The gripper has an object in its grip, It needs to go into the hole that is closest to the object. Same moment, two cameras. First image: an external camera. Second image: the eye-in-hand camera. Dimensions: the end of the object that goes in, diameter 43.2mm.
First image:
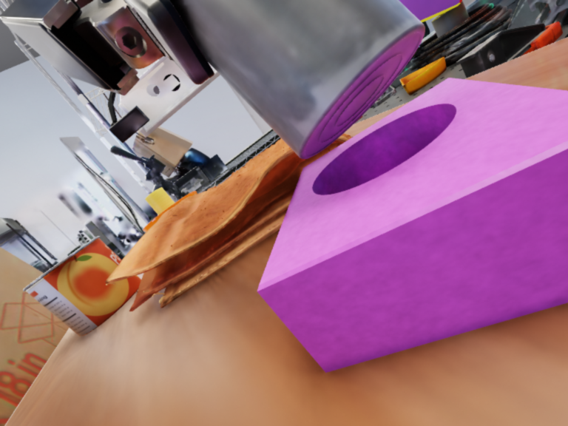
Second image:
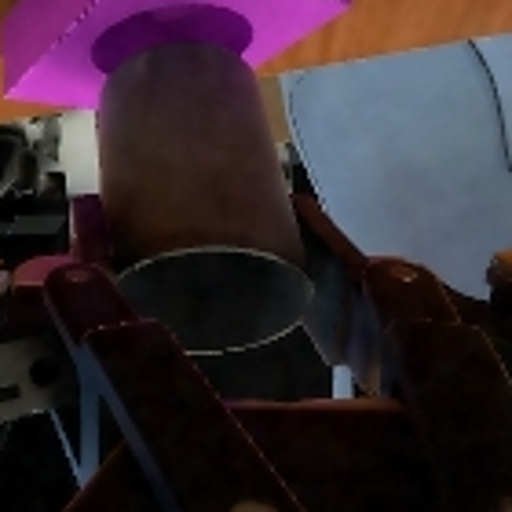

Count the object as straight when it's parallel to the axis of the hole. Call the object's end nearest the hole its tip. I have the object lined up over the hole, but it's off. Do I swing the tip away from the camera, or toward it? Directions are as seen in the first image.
Away from the camera.
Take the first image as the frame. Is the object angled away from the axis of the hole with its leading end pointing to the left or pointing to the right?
Right
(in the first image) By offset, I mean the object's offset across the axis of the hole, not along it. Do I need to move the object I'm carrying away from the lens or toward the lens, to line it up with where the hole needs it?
I need to move it away from the lens.
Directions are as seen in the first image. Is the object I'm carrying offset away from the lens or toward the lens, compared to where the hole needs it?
It's offset toward the lens.
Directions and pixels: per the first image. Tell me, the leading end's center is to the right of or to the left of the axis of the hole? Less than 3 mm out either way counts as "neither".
neither
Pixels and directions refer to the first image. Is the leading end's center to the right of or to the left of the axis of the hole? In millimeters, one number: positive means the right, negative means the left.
2
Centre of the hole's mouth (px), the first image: (375, 149)
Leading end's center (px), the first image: (359, 103)
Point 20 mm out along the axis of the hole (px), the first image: (340, 88)
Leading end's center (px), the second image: (178, 100)
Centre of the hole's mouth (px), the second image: (170, 47)
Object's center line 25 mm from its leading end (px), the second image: (187, 171)
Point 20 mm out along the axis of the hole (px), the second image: (180, 114)
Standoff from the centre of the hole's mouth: 14 mm
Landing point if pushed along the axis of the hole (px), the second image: (171, 54)
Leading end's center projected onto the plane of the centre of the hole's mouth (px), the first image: (384, 147)
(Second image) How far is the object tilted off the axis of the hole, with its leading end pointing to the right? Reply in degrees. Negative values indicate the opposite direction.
1
